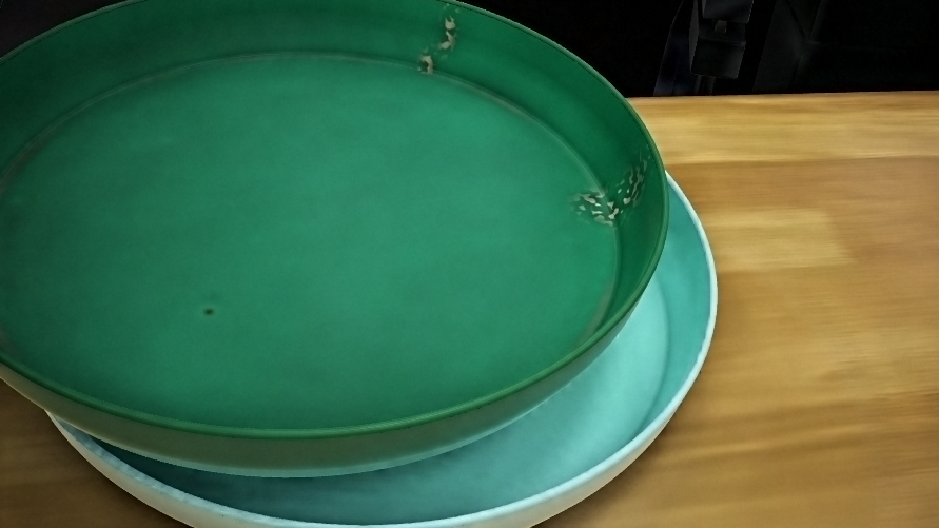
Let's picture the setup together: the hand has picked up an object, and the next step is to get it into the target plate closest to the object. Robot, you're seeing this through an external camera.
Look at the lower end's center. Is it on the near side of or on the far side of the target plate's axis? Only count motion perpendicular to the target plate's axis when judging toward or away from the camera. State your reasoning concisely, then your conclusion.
Lower end at (310, 225), target plate at (375, 238)
Gap along the axis ≈ 2.2 mm
Pushed straight in, it lands at (310, 231)
Its miss has a component of 6.7 px to the far side
Scale that way ≈ 2.48 px/mm
Offset = 6.7 / 2.48 = 2.7 mm
Final answer: Far side

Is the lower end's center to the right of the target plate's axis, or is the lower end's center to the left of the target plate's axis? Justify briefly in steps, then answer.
Lower end at (310, 225), target plate at (375, 238)
Gap along the axis ≈ 2.2 mm
Pushed straight in, it lands at (310, 231)
Its miss has a component of 64.4 px left
Scale that way ≈ 3.82 px/mm
Offset = 64.4 / 3.82 = 16.9 mm
Final answer: Left

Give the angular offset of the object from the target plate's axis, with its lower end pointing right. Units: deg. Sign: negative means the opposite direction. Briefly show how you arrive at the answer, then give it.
Lower end at (310, 225)
20 mm back along its center line: (309, 165)
If it were straight, that would be at (309, 165)
The difference has a component of 0.1 px left
At about 4.02 px/mm, that's 0.1 / 4.02 = 0.0 mm
Its upper end leans asin(0.0 / 20) = 0° that way
Final answer: 0

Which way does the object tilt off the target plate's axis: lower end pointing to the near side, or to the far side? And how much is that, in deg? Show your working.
If it were straight, the object would be seen about 49° from end-on
It's seen about 50° from end-on
Its upper end leans 50 - 49 = 1° to the far side, so its lower end points to the near side
Final answer: 1° to the near side

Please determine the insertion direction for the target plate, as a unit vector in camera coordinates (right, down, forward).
[-0.11, 0.76, 0.64]

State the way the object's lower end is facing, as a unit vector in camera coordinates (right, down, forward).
[-0.11, 0.77, 0.63]
